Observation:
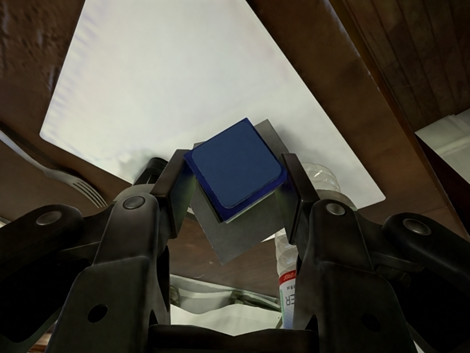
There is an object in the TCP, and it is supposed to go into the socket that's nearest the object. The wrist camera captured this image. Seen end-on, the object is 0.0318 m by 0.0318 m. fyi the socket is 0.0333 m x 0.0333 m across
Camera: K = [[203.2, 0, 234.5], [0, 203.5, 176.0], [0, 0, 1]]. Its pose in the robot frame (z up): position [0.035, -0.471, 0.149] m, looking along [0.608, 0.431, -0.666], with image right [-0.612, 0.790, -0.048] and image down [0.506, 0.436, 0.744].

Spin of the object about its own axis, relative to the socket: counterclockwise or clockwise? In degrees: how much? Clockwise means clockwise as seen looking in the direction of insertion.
Counterclockwise, 3 deg

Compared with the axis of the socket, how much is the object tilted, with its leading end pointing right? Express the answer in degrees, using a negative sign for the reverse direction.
0

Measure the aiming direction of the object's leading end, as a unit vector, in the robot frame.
[0.72, 0.52, -0.46]

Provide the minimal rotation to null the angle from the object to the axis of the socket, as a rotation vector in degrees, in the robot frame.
[-2, 3, 0]

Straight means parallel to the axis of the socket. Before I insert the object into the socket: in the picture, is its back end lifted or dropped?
Lifted

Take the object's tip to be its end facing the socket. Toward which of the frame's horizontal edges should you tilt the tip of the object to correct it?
Toward the top edge

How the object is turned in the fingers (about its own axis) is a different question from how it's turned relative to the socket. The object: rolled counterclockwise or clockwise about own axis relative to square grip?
Counterclockwise

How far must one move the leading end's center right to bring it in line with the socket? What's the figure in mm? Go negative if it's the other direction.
-3
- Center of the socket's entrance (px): x=229, y=184
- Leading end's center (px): x=235, y=185
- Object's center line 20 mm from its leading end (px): x=235, y=176
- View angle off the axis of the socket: 8 deg
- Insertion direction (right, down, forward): [-0.01, 0.19, 0.98]

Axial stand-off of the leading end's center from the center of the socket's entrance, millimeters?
Hard to tell when looking along the axis: about 0 to 6 mm. A look from the side would settle it.
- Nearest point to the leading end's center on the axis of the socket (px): x=229, y=184
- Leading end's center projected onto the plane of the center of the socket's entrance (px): x=235, y=185
